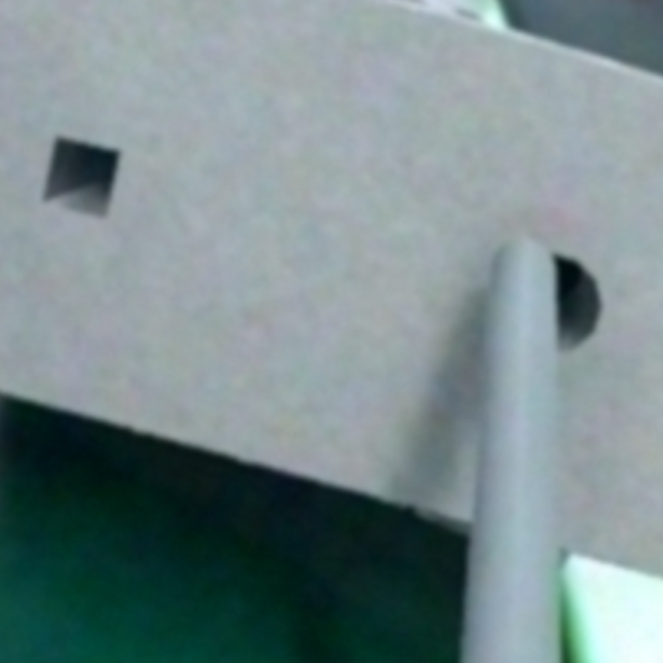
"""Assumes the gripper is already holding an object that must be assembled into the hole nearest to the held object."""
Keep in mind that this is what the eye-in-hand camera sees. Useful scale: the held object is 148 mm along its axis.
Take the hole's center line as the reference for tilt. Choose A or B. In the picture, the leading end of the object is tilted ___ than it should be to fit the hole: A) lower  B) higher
B
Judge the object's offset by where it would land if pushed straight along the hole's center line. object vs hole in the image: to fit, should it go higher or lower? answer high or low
low
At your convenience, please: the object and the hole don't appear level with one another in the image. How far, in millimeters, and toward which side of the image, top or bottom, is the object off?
Toward the top, 6 mm
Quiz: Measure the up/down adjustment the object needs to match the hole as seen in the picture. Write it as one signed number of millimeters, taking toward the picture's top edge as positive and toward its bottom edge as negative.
-6 mm
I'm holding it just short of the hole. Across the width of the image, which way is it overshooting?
To the left.
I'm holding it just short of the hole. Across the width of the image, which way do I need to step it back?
To the right.
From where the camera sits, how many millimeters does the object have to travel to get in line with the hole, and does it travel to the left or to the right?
3 mm, to the right
